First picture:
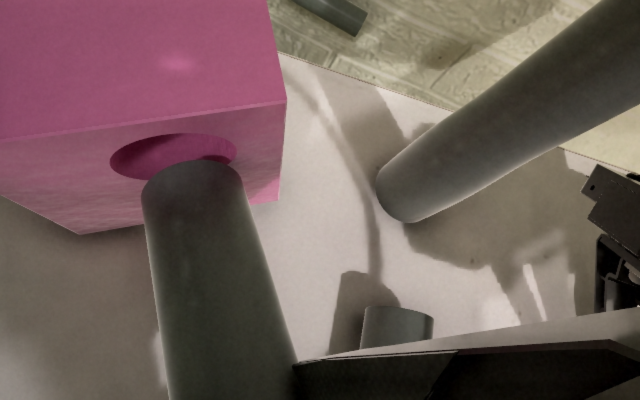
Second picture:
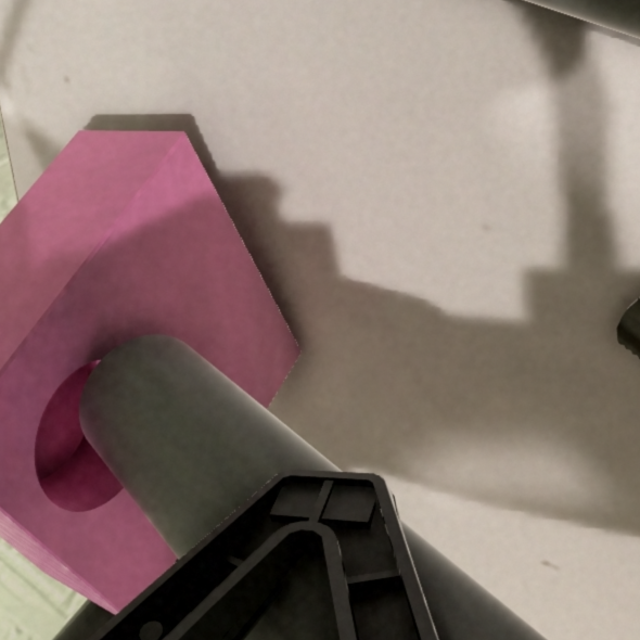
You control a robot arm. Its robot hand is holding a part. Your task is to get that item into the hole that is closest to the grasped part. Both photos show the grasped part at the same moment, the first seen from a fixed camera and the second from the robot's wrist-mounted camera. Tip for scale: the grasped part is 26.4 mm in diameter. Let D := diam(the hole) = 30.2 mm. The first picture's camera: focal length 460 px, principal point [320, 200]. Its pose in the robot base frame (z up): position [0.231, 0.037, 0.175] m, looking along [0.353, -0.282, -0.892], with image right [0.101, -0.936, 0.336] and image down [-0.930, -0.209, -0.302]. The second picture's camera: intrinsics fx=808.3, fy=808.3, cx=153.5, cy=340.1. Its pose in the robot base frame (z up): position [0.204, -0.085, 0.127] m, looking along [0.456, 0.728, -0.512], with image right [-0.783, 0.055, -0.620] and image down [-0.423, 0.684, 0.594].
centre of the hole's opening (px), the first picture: [176, 159]
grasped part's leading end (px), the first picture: [193, 193]
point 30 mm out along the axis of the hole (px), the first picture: [193, 279]
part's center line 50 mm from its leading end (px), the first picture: [235, 378]
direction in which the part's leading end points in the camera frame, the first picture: [-0.33, -0.77, 0.55]
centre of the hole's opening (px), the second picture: [96, 436]
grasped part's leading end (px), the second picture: [143, 397]
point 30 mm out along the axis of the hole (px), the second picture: [217, 482]
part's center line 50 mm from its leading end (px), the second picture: [295, 554]
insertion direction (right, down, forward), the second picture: [-0.72, -0.18, 0.67]
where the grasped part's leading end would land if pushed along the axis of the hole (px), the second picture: [119, 390]
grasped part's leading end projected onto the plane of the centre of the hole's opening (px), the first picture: [190, 171]
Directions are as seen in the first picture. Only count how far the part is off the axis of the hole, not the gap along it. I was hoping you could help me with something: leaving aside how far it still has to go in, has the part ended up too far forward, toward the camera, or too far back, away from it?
back
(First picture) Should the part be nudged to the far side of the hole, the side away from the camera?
No
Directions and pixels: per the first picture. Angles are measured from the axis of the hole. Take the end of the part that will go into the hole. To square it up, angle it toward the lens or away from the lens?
Toward the lens
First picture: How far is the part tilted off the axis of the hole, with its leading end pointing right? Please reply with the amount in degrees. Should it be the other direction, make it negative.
-3
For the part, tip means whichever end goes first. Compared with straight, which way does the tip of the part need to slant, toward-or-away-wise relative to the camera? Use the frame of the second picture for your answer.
Toward the camera
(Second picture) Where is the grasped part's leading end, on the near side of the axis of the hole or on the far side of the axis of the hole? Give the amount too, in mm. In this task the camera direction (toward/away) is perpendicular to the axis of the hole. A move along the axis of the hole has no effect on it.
far side, 2 mm
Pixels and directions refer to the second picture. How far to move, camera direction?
2 mm toward the camera.
